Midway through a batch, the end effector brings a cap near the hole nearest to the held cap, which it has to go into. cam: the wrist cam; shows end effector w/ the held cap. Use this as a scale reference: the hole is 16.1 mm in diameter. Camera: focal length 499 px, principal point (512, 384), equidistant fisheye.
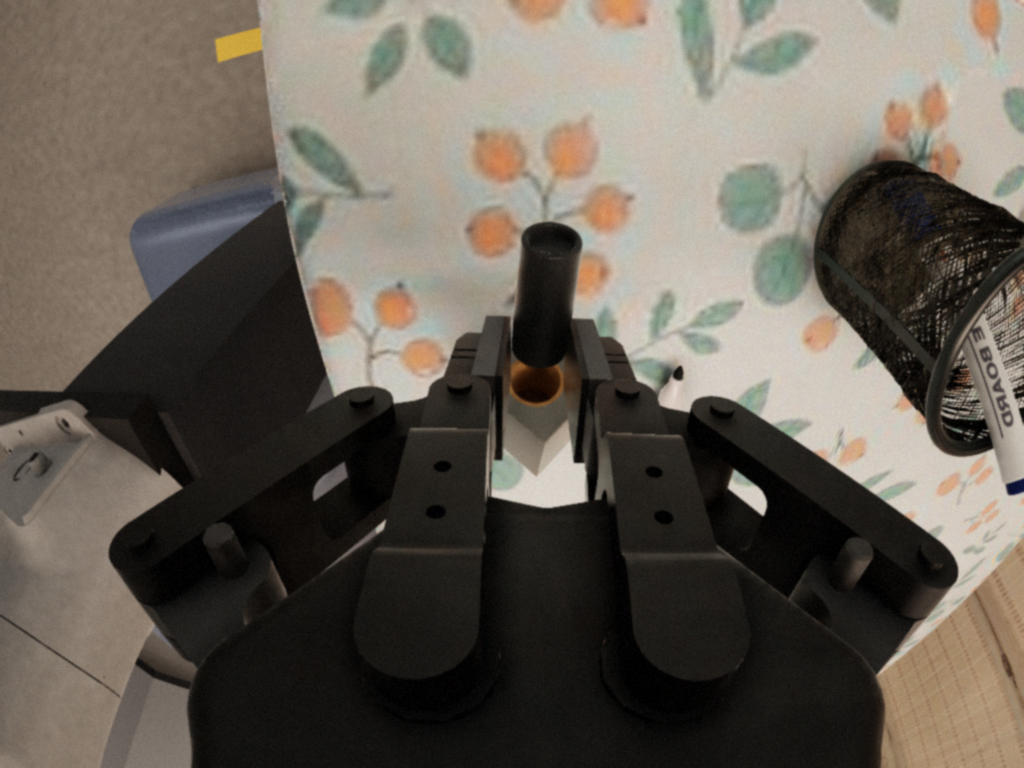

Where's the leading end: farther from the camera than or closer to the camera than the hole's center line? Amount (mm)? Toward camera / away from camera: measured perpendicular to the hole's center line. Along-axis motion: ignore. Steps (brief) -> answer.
Leading end at (539, 347), hole at (535, 380)
Gap along the axis ≈ 23.4 mm
Pushed straight in, it lands at (533, 385)
Its miss has a component of 5.5 px closer to the camera
Scale that way ≈ 2.79 px/mm
Offset = 5.5 / 2.79 = 2.0 mm
So: Closer, 2.0 mm

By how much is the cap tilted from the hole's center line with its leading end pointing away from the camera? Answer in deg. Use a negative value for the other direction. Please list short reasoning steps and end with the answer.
If it were straight, the cap would be seen about 31° from end-on
It's seen about 42° from end-on
Its back end leans 42 - 31 = 11° farther from the camera, so its leading end points closer to the camera
So: -11
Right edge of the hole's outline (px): (560, 383)
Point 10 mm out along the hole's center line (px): (537, 364)
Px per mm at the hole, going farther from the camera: 2.8
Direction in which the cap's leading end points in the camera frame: [-0.04, 0.60, 0.80]
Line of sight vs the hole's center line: 28 degrees
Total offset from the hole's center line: 2.0 mm
